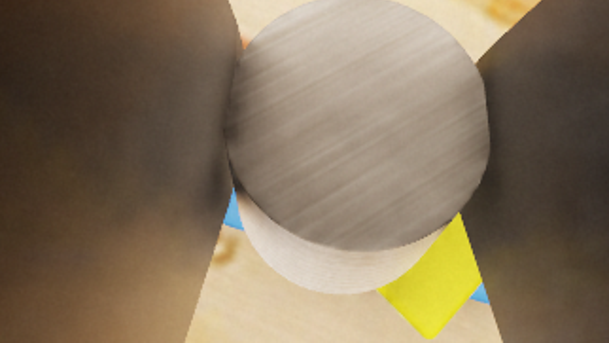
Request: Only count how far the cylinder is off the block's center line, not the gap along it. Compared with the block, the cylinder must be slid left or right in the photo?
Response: Right

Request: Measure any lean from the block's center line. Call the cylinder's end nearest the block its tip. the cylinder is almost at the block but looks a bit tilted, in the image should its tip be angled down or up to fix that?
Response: its tip should be angled up.

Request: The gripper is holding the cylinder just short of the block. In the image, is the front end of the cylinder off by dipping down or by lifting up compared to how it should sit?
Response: down

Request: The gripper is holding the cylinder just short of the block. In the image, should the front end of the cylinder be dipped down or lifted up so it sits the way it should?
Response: up

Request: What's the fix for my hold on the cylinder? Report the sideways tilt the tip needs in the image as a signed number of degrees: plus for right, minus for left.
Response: 2°

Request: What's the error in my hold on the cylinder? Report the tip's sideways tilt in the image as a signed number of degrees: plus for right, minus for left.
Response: -2°

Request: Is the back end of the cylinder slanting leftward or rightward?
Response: It slants rightward.
